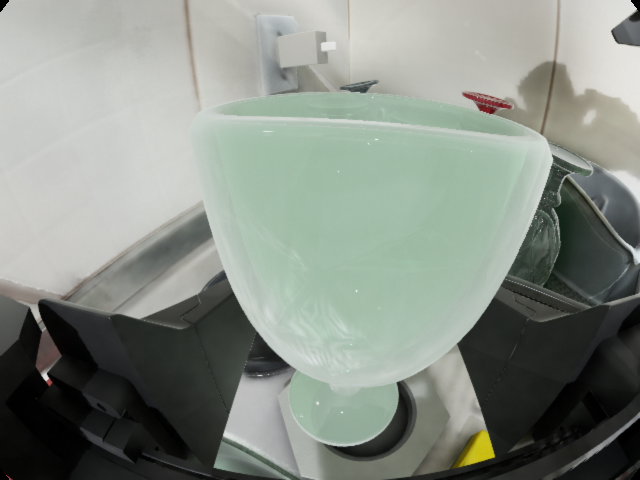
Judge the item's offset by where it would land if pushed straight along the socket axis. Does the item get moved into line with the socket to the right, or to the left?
right
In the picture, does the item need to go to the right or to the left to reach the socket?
It needs to go to the right.
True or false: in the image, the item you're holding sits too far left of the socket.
True
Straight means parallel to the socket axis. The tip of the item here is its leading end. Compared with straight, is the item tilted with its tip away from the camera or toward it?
It's tilted with its tip toward the camera.
